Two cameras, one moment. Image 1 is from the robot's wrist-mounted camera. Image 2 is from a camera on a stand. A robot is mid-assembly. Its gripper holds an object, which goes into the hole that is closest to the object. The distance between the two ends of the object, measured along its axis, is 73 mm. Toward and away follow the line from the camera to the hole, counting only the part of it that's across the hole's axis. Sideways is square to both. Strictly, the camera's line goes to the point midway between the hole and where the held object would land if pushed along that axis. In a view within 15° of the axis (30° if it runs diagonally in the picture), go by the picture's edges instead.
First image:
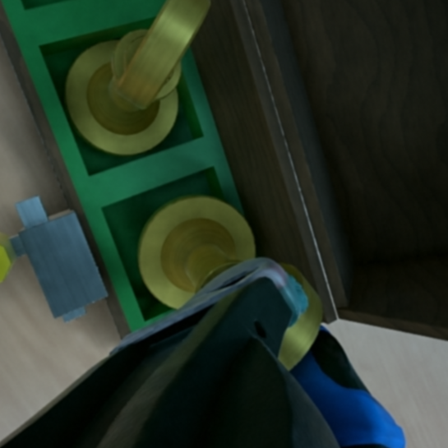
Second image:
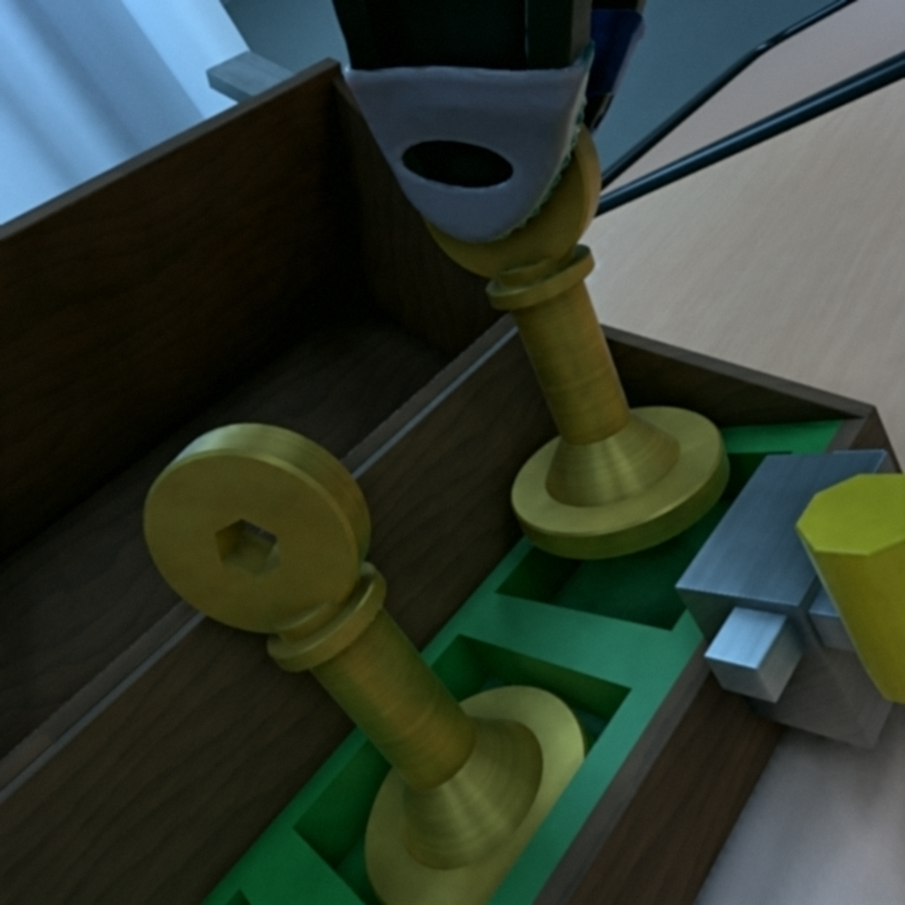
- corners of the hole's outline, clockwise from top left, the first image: (99, 207), (214, 165), (249, 273), (144, 322)
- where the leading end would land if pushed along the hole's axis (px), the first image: (190, 249)
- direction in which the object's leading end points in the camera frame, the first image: [-0.18, -0.17, 0.97]
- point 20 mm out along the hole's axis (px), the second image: (584, 441)
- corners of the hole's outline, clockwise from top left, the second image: (610, 456), (794, 450), (671, 632), (492, 593)
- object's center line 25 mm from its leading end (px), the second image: (577, 376)
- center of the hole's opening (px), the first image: (179, 242)
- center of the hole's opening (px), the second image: (634, 526)
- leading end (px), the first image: (195, 251)

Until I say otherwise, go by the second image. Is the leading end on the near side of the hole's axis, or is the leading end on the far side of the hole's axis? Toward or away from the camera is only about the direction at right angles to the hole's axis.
far side

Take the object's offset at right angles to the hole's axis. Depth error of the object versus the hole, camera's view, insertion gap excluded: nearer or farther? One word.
farther
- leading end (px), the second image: (619, 489)
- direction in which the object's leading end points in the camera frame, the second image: [0.40, 0.81, 0.42]

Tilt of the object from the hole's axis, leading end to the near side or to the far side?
far side

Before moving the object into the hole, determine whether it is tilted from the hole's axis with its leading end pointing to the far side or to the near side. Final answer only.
far side
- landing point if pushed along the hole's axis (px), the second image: (633, 512)
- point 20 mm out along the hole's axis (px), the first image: (198, 250)
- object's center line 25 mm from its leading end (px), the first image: (212, 273)
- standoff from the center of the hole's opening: 5.8 mm

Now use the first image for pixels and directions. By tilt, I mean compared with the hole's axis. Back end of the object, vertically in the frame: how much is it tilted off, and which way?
8°, down

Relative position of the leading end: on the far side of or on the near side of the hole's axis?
far side

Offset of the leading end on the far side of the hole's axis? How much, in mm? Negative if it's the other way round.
4.6
